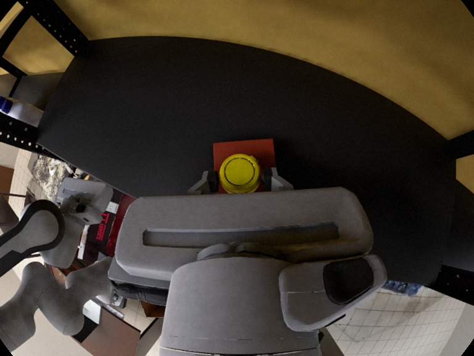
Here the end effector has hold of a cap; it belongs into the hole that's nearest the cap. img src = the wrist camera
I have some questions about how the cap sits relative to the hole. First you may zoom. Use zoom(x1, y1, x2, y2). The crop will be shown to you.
zoom(190, 130, 290, 230)
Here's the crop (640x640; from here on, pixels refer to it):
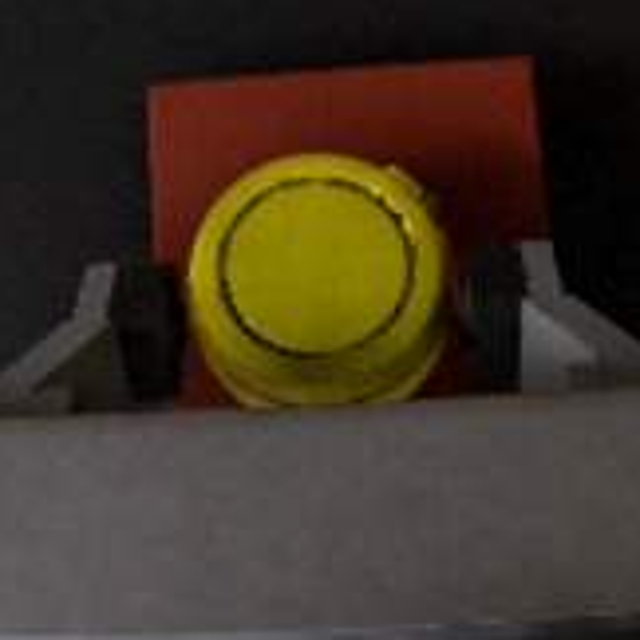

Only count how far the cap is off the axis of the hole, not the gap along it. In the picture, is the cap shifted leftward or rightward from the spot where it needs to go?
It's shifted leftward.

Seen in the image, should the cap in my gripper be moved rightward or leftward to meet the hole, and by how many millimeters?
Rightward, 2.0 mm

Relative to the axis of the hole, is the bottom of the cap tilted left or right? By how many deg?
right, 0.8 deg

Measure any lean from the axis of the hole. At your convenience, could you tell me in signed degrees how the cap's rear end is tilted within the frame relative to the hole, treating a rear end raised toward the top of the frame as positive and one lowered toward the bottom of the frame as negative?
+11.3°

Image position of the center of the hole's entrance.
(340, 305)

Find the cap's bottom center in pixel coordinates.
(327, 298)

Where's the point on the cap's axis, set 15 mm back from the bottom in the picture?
(322, 266)

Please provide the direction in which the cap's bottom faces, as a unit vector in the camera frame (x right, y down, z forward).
[0.07, 0.34, 0.94]

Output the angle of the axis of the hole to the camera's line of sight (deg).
8.6 deg

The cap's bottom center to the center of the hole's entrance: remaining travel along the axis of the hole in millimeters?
Can't tell exactly from nearly end-on: about 0 to 15 mm. A look from the side would settle it.

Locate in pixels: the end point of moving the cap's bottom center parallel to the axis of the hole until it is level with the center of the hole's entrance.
(329, 309)

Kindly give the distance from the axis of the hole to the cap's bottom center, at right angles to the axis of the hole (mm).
2.1 mm

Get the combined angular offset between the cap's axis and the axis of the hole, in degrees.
11.3 deg
